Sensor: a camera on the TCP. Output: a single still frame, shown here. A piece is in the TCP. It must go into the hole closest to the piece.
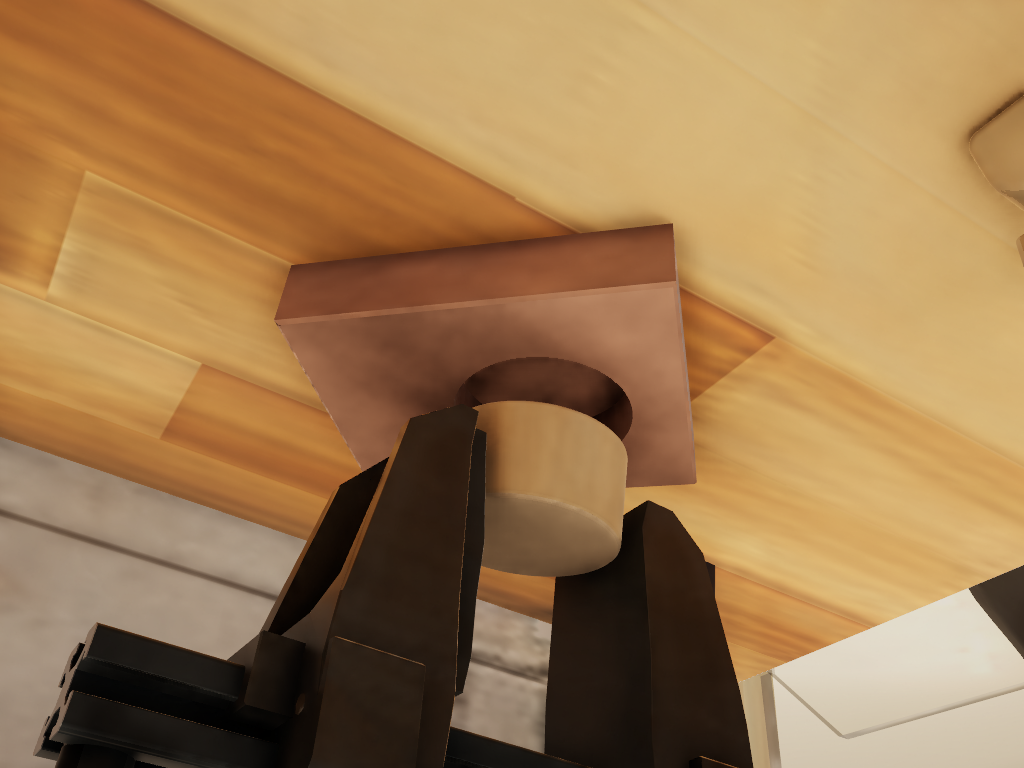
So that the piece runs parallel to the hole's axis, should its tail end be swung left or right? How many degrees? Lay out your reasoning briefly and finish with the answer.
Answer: Leading end at (535, 448)
10 mm back along its center line: (526, 510)
If it were straight, that would be at (531, 507)
The difference has a component of 4.6 px left
At about 7.15 px/mm, that's 4.6 / 7.15 = 0.6 mm
Its tail end leans asin(0.6 / 10) = 3° that way, so its leading end points right
Final answer: right, 3 degrees
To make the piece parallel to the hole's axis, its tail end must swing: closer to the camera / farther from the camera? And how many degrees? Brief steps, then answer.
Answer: If it were straight, the piece would be seen about 55° from end-on
It's seen about 61° from end-on
Its tail end leans 61 - 55 = 6° farther from the camera, so its leading end points closer to the camera
Final answer: closer, 6 degrees
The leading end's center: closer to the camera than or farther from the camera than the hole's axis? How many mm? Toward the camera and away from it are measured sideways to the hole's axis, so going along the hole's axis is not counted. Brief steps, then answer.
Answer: Leading end at (535, 448), hole at (542, 415)
Gap along the axis ≈ 8.3 mm
Pushed straight in, it lands at (538, 403)
Its miss has a component of 11.5 px closer to the camera
Scale that way ≈ 3.98 px/mm
Offset = 11.5 / 3.98 = 2.9 mm
Final answer: closer, 2.9 mm
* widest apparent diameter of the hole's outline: 179 px
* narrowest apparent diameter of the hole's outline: 108 px
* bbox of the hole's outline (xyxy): [453, 357, 632, 466]
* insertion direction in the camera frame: [0.07, -0.77, 0.63]
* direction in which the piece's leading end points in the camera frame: [0.13, -0.83, 0.54]
